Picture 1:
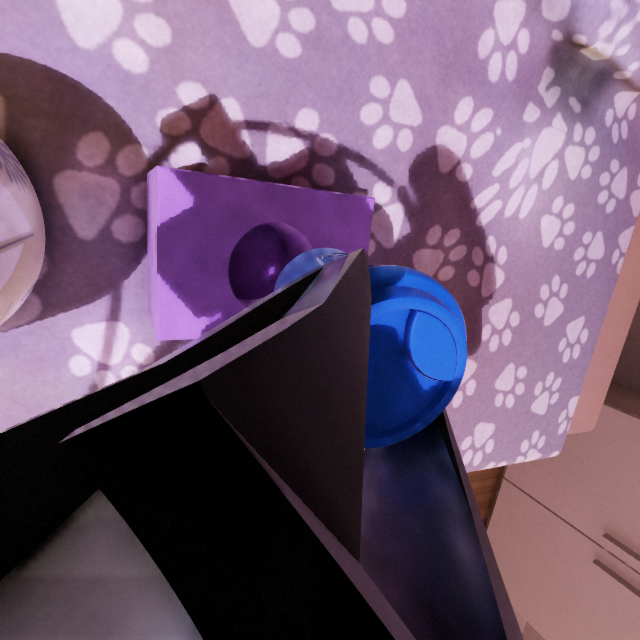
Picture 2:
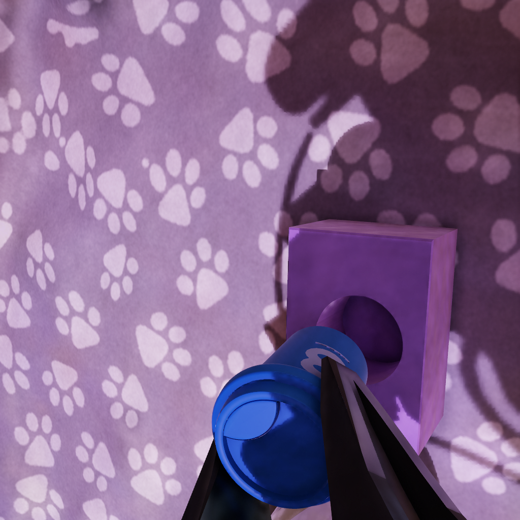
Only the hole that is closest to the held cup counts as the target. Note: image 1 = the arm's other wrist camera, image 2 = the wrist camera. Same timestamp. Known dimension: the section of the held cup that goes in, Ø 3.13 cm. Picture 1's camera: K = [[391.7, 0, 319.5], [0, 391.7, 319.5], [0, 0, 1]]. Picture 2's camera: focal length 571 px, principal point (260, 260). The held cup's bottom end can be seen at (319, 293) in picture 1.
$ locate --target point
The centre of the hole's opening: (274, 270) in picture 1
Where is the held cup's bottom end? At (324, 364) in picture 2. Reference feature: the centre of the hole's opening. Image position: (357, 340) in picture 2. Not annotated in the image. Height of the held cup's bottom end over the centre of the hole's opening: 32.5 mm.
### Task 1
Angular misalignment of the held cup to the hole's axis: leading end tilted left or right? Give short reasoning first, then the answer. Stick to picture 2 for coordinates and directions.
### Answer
Leading end at (324, 364)
30 mm back along its center line: (294, 418)
If it were straight, that would be at (277, 398)
The difference has a component of 15.9 px right
At about 3.5 px/mm, that's 15.9 / 3.5 = 4.5 mm
Its rear end leans asin(4.5 / 30) = 9° that way, so its leading end points left
So: Left
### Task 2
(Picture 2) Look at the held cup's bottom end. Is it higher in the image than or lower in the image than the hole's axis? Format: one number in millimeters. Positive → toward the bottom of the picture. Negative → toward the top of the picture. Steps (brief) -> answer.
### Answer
Leading end at (324, 364), hole at (357, 340)
Gap along the axis ≈ 32.5 mm
Pushed straight in, it lands at (361, 337)
Its miss has a component of 3.3 px toward the top of the picture
Scale that way ≈ 2.71 px/mm
Offset = 3.3 / 2.71 = 1.2 mm
So: -1.2
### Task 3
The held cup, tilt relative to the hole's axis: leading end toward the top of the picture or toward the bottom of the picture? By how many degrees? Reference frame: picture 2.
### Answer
Up, 9°
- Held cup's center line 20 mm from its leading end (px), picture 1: (344, 323)
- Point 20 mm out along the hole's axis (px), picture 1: (298, 280)
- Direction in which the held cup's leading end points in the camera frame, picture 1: [-0.29, -0.41, 0.87]
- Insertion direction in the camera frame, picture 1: [-0.45, -0.26, 0.85]
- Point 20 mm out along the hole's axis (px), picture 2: (335, 356)
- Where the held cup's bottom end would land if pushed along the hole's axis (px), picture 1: (277, 275)
